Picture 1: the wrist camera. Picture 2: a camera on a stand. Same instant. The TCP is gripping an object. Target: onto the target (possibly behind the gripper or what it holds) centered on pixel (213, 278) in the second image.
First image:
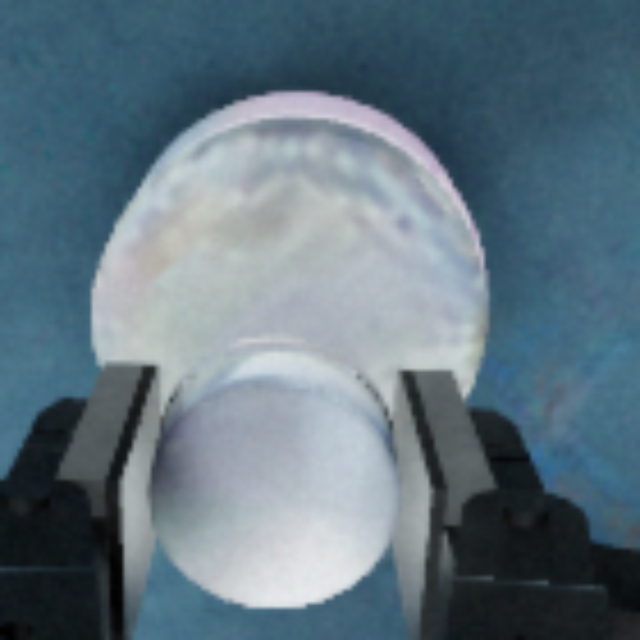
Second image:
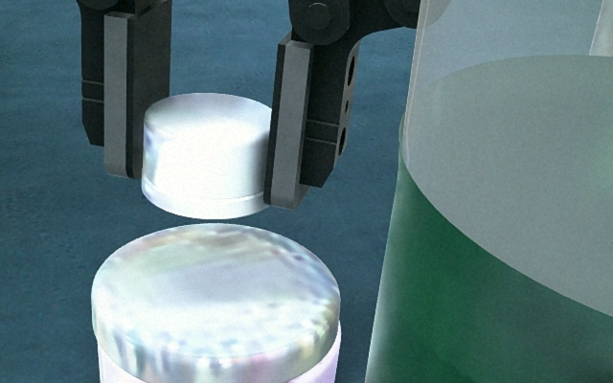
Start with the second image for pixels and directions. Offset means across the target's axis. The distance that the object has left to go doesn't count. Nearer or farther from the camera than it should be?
nearer
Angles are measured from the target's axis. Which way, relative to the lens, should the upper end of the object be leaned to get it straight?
Toward the lens
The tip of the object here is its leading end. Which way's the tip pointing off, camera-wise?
Toward the camera.
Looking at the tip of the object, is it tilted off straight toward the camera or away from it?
Toward
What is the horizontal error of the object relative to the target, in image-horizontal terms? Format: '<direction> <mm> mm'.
left 1.6 mm
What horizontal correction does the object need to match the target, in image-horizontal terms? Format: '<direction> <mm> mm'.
right 1.6 mm
